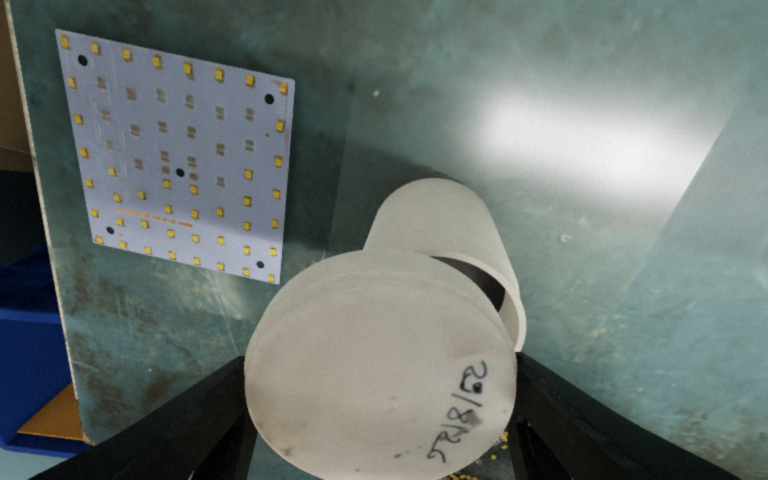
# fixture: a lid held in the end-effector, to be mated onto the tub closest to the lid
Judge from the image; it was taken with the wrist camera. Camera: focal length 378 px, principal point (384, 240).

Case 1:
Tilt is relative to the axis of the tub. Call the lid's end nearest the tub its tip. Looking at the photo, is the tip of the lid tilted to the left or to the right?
To the left.

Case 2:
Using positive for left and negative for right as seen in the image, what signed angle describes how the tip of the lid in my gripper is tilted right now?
7°

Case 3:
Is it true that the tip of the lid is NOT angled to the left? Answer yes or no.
no

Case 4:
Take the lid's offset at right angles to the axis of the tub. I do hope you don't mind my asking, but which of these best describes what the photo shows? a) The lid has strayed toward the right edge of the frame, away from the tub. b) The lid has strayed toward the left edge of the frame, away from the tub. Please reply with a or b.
b

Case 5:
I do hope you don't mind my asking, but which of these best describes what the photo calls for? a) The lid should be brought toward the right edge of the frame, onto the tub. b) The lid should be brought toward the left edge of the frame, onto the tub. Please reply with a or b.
a

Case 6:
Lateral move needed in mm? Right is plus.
13.4 mm

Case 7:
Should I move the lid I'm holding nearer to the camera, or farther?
I should move it farther.
